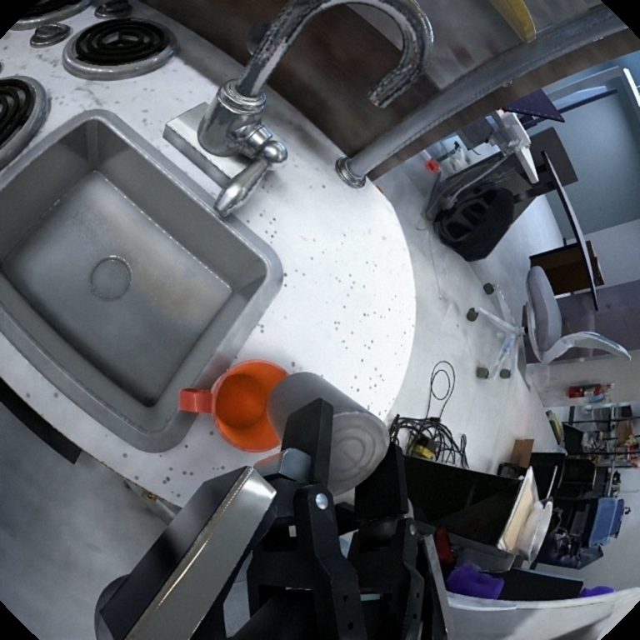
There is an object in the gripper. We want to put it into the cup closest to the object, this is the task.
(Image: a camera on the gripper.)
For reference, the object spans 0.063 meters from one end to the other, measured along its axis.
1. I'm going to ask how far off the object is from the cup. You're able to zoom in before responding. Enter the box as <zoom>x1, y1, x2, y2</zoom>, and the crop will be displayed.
<zoom>160, 240, 450, 530</zoom>
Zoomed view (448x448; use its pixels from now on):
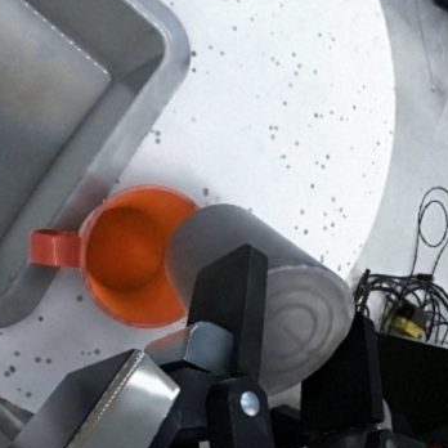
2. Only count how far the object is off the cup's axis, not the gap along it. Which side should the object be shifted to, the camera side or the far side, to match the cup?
The camera side, 21 mm.
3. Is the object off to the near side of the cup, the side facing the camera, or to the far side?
far
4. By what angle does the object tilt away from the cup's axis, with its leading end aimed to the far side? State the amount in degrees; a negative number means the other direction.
6.2
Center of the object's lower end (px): (217, 255)
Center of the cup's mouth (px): (152, 257)
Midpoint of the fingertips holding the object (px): (283, 292)
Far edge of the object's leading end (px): (264, 267)
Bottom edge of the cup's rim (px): (138, 323)
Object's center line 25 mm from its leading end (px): (241, 282)
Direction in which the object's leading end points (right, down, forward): [-0.38, -0.11, 0.92]
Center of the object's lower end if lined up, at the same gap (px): (166, 261)
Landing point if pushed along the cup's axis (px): (201, 252)
